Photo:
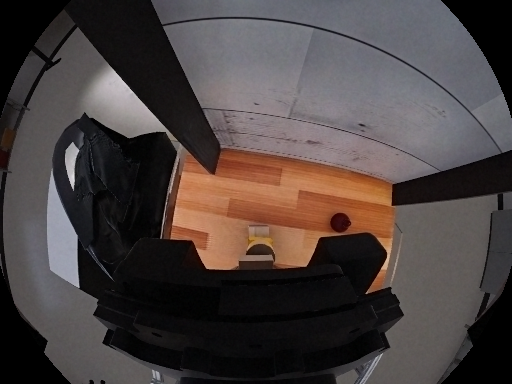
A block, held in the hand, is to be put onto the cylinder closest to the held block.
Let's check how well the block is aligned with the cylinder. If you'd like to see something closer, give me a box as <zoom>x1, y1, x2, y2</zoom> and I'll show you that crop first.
<zoom>220, 220, 320, 320</zoom>
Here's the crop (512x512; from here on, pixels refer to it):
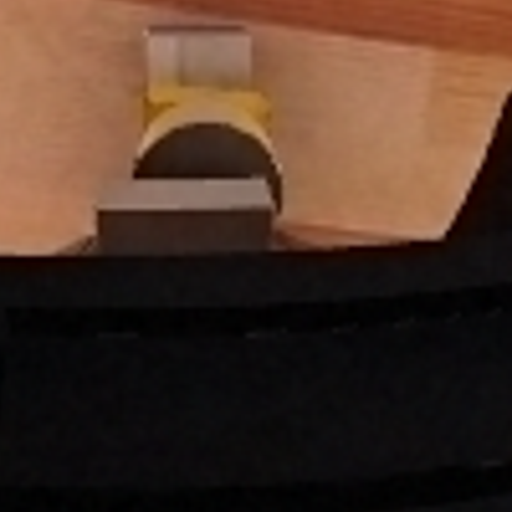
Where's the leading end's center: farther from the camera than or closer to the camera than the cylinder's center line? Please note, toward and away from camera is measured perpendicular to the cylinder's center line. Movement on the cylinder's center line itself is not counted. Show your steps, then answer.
Leading end at (184,252), cylinder at (207,196)
Gap along the axis ≈ 13.5 mm
Pushed straight on, it lands at (184,232)
Its miss has a component of 35.8 px farther from the camera
Scale that way ≈ 4.85 px/mm
Offset = 35.8 / 4.85 = 7.4 mm
Final answer: farther
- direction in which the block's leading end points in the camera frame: [-0.02, 0.00, 1.00]
